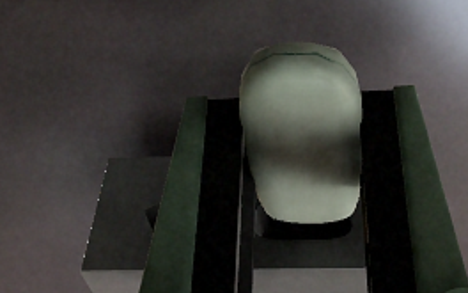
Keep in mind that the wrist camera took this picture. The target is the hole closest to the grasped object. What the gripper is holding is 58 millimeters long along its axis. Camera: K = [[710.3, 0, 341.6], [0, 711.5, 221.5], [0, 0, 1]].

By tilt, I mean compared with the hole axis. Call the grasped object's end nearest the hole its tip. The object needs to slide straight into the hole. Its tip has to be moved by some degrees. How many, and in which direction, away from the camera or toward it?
4 degrees, toward the camera.
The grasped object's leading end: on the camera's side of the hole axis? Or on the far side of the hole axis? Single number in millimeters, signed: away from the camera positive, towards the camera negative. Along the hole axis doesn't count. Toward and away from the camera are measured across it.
-4.3
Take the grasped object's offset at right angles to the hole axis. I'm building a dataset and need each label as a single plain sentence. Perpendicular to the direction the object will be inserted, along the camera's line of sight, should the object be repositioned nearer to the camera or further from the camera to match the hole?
It should be repositioned further from the camera.
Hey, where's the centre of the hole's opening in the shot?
(303, 218)
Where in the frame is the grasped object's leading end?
(311, 216)
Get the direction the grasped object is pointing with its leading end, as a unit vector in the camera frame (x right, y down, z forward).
[0.01, 0.51, 0.86]
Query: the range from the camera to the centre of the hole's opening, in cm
18.8 cm
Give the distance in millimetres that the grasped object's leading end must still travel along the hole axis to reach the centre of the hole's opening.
6.6 mm
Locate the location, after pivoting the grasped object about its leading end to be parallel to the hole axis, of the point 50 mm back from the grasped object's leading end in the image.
(295, 70)
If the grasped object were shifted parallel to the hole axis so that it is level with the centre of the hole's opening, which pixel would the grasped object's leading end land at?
(313, 231)
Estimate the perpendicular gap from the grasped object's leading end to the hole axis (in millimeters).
4.8 mm
